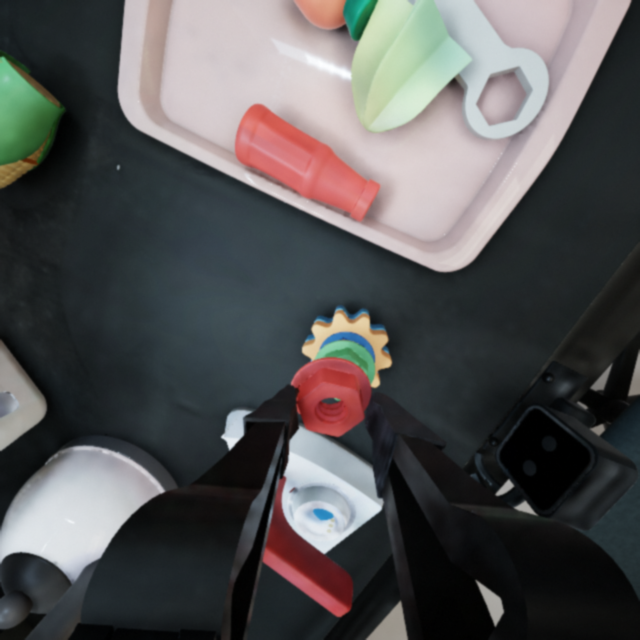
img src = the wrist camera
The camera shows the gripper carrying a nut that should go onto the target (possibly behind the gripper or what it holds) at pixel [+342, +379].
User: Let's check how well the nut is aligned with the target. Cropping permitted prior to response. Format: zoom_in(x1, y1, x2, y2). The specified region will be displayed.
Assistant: zoom_in(290, 300, 440, 450)
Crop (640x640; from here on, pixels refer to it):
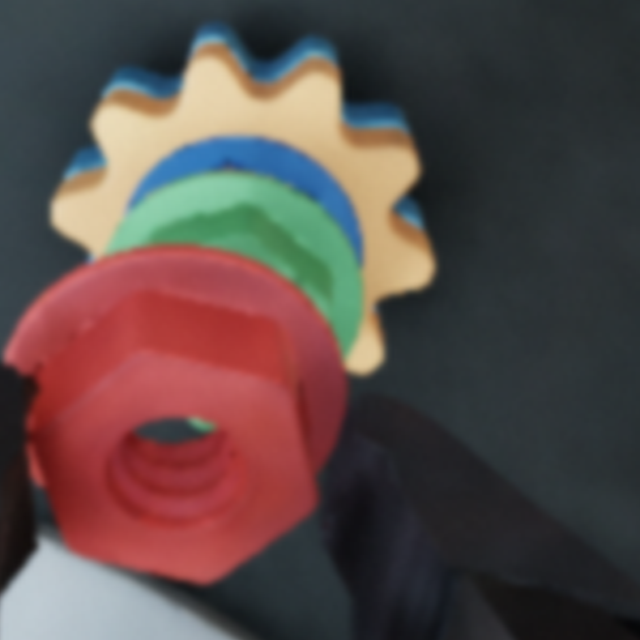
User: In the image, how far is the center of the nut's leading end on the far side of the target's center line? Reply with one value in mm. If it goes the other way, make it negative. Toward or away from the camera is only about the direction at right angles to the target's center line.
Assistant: -7.0
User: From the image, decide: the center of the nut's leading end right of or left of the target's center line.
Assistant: Left
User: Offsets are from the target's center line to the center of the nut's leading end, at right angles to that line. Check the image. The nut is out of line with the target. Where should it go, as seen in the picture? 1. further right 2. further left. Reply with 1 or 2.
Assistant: 1
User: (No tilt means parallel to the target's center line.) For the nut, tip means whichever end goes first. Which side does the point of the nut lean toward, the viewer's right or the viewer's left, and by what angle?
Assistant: The viewer's left, 7°
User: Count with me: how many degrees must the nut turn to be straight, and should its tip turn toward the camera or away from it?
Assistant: 7 degrees, away from the camera.
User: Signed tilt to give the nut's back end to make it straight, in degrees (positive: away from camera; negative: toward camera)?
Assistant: -7°
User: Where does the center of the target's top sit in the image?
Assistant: [225, 337]
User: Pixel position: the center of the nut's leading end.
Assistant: [172, 389]
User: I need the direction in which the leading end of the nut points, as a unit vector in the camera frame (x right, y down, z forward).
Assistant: [0.01, -0.40, 0.92]
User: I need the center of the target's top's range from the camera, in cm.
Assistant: 15.6 cm
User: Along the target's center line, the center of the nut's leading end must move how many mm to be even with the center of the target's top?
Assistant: 26.3 mm
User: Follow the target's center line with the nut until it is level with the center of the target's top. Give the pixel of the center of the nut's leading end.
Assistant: [192, 279]
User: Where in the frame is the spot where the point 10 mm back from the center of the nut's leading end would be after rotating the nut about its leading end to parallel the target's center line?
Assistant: [163, 444]
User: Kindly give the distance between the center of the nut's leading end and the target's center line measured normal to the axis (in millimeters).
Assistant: 8.6
